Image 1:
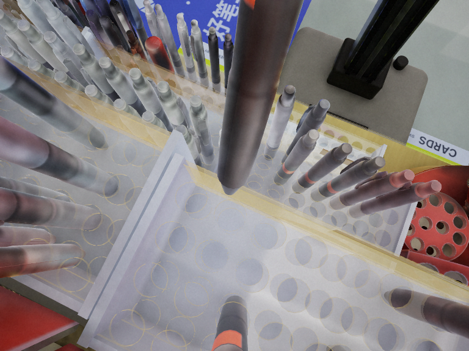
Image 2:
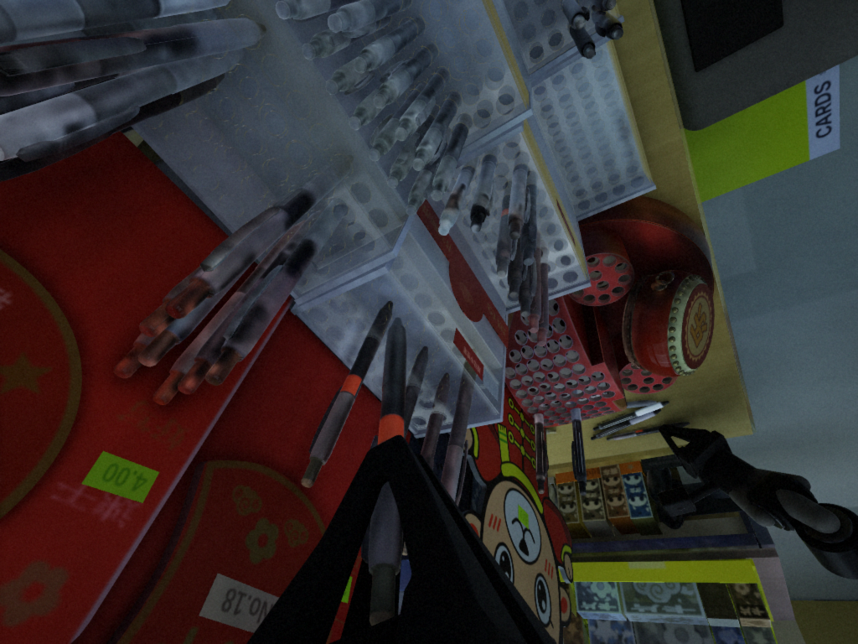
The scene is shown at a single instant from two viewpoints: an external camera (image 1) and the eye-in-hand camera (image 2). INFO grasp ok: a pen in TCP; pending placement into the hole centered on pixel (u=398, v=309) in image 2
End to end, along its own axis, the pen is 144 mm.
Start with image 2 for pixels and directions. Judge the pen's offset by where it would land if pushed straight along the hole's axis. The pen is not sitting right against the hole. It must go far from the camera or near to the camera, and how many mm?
Far from the camera, by 6.4 mm.

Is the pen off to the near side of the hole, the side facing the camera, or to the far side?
near

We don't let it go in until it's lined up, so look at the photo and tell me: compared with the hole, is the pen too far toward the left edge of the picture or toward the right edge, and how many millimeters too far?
Toward the right edge, 1.4 mm

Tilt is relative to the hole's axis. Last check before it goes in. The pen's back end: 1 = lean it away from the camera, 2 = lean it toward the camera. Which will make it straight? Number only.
1

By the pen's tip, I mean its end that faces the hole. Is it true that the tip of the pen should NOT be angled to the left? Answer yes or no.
yes

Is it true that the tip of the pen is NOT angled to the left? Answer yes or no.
no
